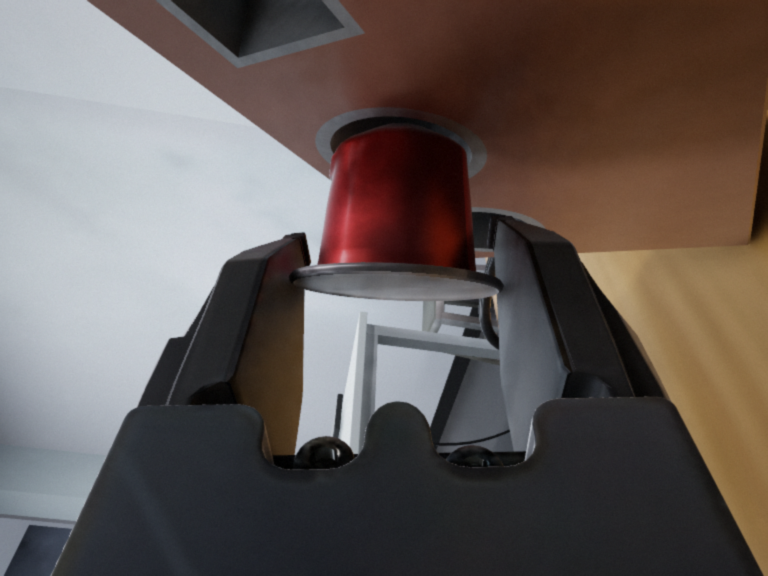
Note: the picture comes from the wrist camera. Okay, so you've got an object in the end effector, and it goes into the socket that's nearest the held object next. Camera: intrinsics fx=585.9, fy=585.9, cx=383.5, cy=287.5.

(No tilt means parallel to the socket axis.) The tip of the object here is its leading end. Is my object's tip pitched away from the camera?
No.
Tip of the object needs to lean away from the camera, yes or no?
Yes
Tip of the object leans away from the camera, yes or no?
No
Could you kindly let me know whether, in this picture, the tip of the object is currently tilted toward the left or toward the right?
The tip is tilted toward the left.
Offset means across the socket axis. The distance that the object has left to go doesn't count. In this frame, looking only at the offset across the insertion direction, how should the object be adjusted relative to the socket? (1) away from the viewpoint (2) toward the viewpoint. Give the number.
1
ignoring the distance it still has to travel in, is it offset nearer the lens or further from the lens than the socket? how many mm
nearer the lens, 10.9 mm
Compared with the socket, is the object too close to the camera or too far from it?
Too close
